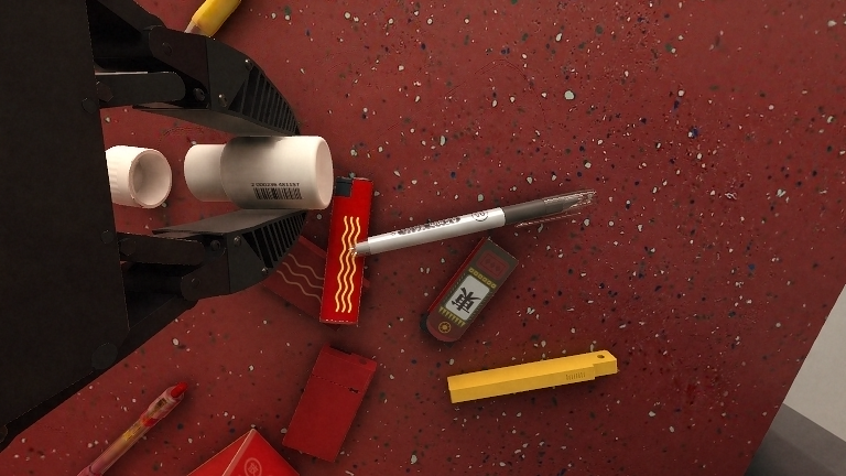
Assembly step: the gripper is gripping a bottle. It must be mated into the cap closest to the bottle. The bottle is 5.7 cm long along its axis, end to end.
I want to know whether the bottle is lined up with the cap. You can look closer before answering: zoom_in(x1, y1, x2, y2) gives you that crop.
zoom_in(0, 0, 460, 460)
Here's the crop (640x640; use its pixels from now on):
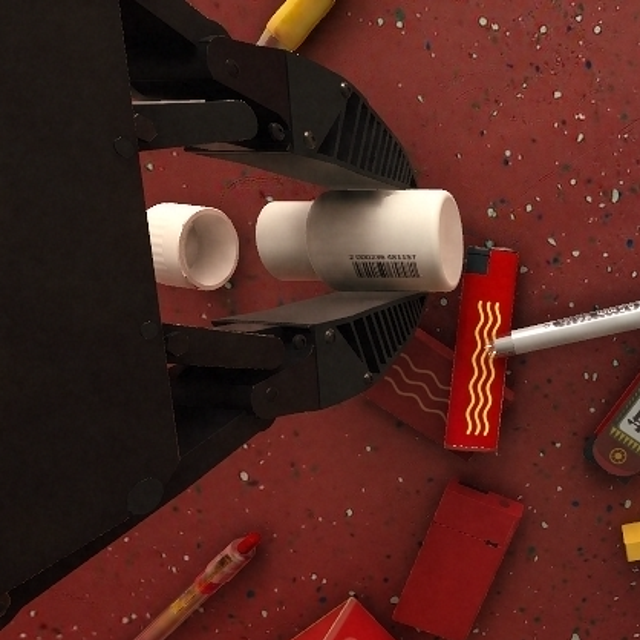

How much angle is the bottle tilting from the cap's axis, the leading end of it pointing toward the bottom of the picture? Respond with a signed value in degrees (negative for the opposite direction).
7

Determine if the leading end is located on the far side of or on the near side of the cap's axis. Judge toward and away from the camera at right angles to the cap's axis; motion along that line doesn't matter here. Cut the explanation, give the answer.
near side

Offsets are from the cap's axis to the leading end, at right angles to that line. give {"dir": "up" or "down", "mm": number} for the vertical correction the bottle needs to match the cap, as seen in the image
{"dir": "down", "mm": 6}

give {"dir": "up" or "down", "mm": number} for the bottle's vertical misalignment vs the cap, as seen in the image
{"dir": "up", "mm": 6}
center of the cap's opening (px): [211, 249]
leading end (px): [281, 241]
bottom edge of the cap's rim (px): [208, 285]
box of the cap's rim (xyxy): [182, 213, 235, 285]
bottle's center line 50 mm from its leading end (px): [430, 241]
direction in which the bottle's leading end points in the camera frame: [-1.00, 0.00, -0.01]
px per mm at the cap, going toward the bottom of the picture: 2.7
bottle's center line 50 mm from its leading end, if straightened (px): [430, 260]
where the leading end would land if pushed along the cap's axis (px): [176, 228]
